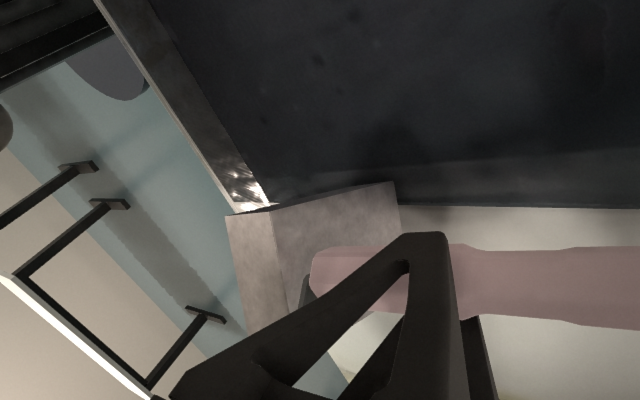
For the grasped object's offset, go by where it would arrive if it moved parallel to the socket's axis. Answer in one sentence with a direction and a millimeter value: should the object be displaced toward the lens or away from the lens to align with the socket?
It should be displaced 22.2 mm away from the lens.
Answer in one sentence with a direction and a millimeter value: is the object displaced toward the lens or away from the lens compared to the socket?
It is displaced 22.2 mm toward the lens.
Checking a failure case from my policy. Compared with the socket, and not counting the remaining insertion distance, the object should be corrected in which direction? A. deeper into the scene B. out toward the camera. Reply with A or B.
A
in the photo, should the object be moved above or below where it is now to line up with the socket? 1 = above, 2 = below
2
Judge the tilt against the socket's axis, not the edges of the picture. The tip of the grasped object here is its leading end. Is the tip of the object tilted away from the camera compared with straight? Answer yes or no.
no
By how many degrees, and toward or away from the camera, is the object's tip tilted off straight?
2 degrees, toward the camera.
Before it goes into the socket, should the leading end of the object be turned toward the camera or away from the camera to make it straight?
away
